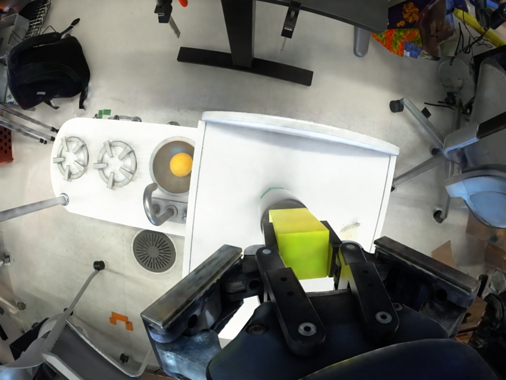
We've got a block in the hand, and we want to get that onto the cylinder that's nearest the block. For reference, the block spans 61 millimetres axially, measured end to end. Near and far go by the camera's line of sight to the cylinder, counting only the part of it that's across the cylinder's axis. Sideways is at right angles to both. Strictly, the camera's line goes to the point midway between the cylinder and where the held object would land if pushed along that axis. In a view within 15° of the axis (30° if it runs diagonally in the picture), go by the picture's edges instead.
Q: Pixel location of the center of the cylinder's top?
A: [287, 225]

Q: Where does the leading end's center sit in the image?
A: [288, 227]

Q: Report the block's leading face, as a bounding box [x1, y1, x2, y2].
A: [268, 207, 306, 246]

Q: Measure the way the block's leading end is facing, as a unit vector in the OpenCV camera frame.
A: [-0.02, -0.14, 0.99]

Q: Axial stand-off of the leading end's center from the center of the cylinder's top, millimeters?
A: Unclear at this size: roughly 4 to 26 mm. A closer look would settle it.

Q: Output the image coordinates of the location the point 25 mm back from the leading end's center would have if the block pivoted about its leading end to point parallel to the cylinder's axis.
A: [293, 237]

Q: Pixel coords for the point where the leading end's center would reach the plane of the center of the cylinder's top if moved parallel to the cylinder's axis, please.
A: [286, 223]

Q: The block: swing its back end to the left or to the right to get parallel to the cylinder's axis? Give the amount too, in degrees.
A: 0°

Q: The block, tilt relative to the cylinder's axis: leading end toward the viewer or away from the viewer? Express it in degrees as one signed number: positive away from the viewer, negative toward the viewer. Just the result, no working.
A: 0

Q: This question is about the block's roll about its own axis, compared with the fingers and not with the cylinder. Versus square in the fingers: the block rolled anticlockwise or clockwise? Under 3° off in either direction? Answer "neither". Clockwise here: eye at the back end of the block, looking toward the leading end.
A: neither

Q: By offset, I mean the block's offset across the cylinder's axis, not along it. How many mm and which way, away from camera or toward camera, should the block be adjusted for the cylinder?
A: 2.0 mm away from the camera.

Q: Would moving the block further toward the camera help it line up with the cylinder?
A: No
